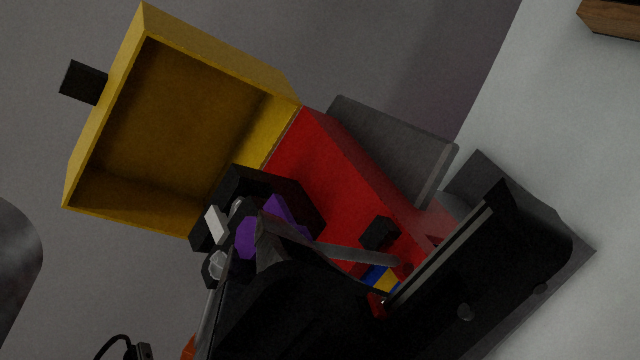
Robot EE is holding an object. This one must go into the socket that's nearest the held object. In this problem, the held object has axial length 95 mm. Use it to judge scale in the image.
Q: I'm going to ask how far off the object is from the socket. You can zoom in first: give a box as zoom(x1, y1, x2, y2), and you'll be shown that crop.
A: zoom(340, 220, 440, 320)
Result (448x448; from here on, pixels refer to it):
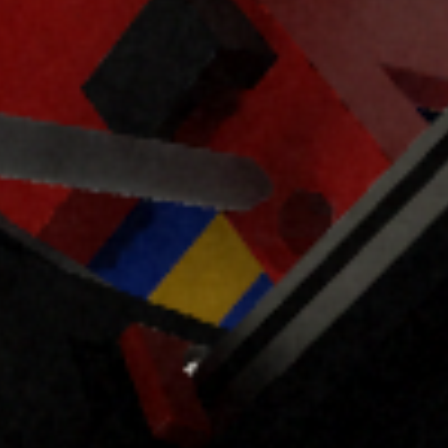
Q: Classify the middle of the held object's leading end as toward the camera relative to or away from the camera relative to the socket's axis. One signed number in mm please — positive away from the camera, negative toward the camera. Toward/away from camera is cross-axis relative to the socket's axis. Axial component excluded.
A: 3.3
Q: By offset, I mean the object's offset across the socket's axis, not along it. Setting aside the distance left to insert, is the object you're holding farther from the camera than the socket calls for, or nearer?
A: Farther
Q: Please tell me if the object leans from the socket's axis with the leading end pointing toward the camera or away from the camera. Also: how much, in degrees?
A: away, 1 degree
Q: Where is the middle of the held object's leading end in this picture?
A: (267, 188)
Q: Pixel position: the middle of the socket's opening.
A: (295, 220)
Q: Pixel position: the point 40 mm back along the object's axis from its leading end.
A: (28, 149)
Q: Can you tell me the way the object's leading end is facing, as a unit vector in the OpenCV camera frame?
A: [0.71, 0.21, 0.68]
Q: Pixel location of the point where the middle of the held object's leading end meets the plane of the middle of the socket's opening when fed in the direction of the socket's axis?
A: (274, 189)
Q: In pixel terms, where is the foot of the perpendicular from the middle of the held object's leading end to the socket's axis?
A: (287, 219)
